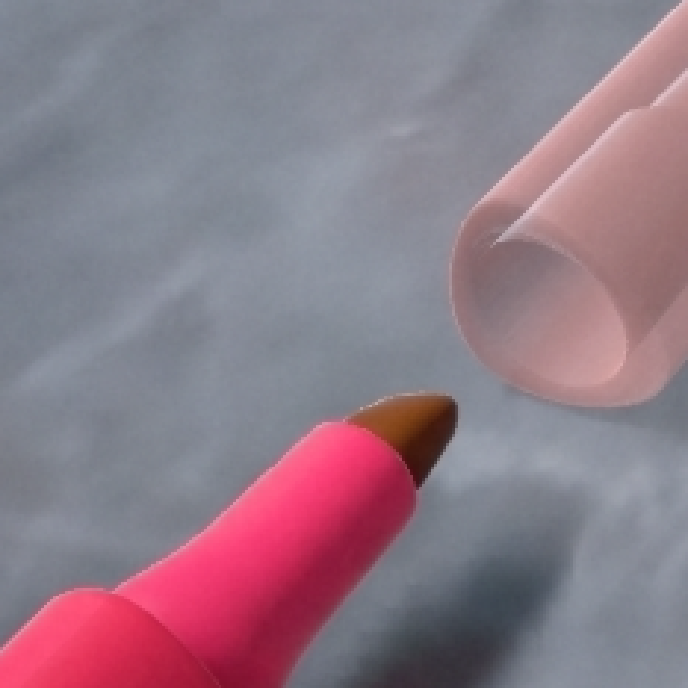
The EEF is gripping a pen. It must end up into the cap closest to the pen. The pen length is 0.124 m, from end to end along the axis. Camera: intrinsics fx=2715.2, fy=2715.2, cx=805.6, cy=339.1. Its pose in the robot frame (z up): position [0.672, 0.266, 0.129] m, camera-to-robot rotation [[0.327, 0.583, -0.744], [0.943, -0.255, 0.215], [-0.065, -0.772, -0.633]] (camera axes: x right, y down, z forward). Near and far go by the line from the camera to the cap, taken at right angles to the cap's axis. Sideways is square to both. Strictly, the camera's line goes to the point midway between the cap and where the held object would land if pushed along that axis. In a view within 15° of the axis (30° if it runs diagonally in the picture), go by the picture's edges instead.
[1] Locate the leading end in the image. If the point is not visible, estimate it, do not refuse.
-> [444, 396]
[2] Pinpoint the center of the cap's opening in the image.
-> [547, 315]
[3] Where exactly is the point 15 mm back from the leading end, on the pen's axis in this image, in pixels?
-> [288, 563]
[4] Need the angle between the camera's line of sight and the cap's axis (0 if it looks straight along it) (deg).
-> 51.8°
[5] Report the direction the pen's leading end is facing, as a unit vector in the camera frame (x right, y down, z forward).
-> [0.47, -0.58, 0.66]
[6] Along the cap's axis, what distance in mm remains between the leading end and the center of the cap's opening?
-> 11 mm
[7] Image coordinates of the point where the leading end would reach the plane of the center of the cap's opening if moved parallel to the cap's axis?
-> [544, 288]
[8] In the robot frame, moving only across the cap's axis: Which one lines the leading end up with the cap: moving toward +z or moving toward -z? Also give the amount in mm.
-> -z, 2 mm
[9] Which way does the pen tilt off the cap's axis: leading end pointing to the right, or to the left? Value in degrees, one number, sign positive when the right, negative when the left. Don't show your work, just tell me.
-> 0.5
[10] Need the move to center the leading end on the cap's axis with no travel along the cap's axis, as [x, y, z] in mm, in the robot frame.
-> [-0.1, 0.0, -2.2]
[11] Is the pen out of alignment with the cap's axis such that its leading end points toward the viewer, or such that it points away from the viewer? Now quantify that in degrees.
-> away, 0.3°
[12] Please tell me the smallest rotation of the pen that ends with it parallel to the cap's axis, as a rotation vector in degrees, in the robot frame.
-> [0, 0, 0]
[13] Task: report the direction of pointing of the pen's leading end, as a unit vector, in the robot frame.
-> [-0.68, 0.73, 0.00]
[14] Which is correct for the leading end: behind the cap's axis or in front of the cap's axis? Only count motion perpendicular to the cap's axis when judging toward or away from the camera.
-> in front
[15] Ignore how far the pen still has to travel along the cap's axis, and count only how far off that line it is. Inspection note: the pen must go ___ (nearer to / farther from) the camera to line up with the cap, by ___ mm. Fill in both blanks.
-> Farther from, 2 mm
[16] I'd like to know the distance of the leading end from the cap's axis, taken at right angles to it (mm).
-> 2 mm
